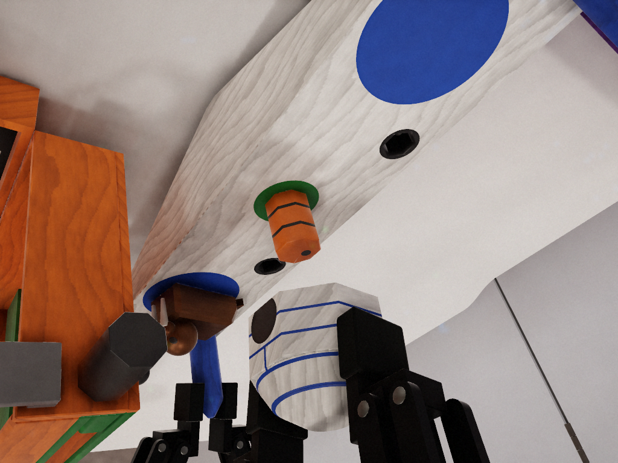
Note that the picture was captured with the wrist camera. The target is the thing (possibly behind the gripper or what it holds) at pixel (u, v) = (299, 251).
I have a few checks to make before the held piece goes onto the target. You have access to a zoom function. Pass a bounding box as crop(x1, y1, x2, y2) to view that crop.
crop(220, 193, 490, 463)
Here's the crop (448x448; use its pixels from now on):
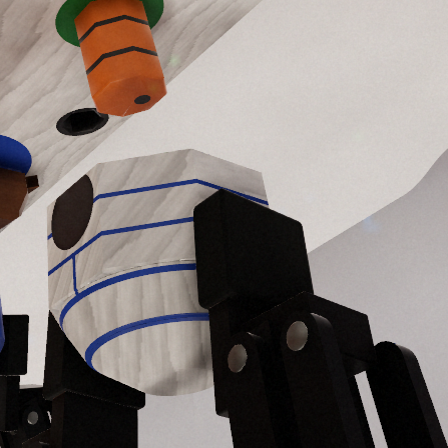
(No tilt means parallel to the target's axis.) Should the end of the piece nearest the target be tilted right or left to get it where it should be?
left
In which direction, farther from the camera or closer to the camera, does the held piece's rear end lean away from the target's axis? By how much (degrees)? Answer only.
7 degrees closer
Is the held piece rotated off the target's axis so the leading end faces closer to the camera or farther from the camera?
farther
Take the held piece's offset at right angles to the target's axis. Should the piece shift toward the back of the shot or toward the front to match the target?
Toward the back
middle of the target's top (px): (131, 97)
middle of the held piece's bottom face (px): (159, 209)
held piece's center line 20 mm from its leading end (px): (172, 316)
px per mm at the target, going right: 4.9
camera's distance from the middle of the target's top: 16.0 cm
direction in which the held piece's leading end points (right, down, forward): [-0.10, -0.77, 0.63]
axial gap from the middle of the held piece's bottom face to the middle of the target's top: 25.9 mm
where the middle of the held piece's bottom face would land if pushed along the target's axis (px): (129, 91)
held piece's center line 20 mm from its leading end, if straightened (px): (186, 317)
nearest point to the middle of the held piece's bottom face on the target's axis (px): (161, 214)
